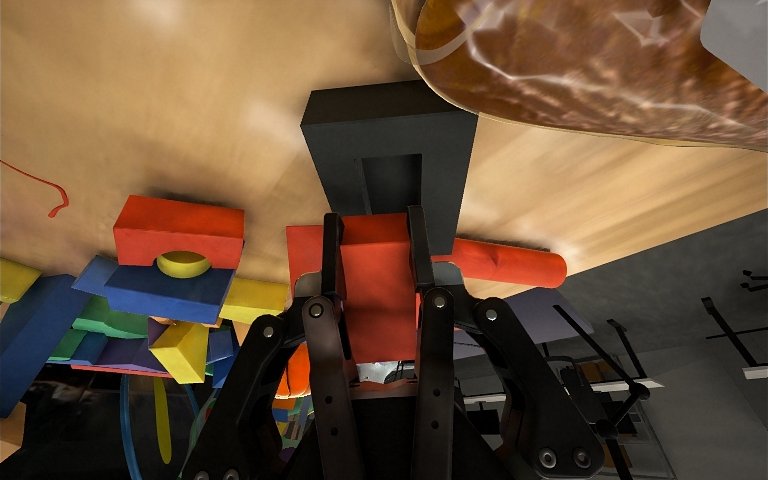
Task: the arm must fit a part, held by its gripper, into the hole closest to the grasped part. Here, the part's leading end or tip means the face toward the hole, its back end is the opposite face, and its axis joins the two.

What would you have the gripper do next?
Tilt the part's back end 3° to the left and 28° away from the viewer, pivoting on its leading end. Roll it 3° anticlockwise, as seen from its back end. Shift the part 9.5 mm to the right and 18.5 mm toward the viewer. Then push it straight in.
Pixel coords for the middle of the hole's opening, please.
(392, 204)
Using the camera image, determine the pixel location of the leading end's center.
(378, 270)
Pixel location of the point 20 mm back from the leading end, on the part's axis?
(379, 289)
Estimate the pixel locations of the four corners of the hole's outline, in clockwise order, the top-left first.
(354, 158), (422, 153), (420, 236), (371, 239)
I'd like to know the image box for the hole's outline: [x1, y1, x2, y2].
[354, 153, 422, 239]
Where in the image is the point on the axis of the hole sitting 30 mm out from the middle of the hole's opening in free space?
(393, 241)
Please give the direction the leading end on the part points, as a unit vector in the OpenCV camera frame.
[-0.05, -0.43, 0.90]
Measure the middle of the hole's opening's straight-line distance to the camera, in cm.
17.8 cm
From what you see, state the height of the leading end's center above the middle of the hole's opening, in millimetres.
39.1 mm
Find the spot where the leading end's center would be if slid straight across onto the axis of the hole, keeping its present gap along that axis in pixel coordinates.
(393, 253)
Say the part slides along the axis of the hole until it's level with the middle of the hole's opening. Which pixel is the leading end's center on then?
(378, 222)
